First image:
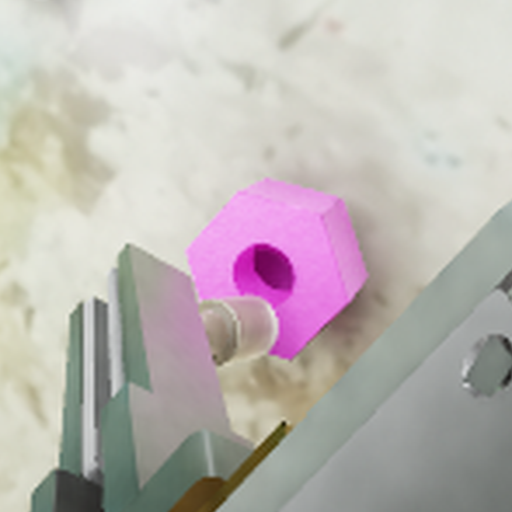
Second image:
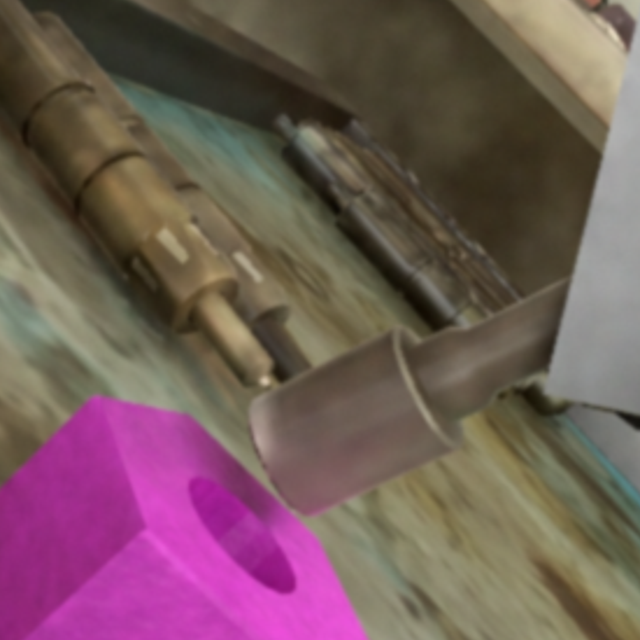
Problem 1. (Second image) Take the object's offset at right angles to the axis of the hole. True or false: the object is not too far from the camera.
False
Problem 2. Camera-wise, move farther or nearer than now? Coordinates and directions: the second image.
Nearer
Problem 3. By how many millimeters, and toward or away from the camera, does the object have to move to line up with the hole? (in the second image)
9.8 mm toward the camera.
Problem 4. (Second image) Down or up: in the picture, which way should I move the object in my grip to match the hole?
down
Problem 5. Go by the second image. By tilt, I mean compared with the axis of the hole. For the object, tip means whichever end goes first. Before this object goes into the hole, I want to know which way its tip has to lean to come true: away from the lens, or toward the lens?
Toward the lens
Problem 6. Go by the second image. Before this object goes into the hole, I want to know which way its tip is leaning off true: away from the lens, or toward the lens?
Away from the lens
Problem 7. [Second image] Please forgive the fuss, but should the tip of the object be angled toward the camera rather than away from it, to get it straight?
Yes
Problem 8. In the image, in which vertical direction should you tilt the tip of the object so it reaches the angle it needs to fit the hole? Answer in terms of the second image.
Down
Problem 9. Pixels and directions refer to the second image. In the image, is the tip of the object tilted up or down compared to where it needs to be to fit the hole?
up
